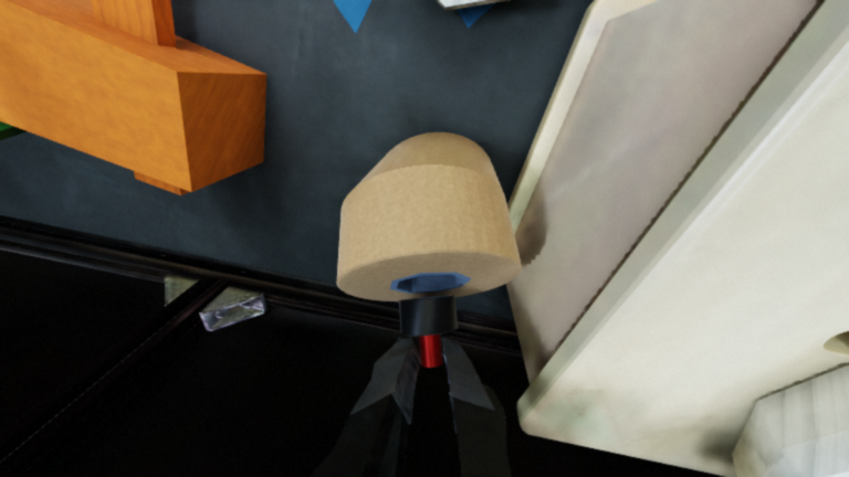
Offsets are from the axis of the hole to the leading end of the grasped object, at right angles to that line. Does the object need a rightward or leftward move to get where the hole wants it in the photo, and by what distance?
Rightward, 2 mm

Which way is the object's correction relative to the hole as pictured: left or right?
Right

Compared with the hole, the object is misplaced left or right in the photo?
Left

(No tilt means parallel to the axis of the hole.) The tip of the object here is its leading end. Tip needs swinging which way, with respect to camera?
Away from the camera.

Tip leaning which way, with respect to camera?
Toward the camera.

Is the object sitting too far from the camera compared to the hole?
Yes
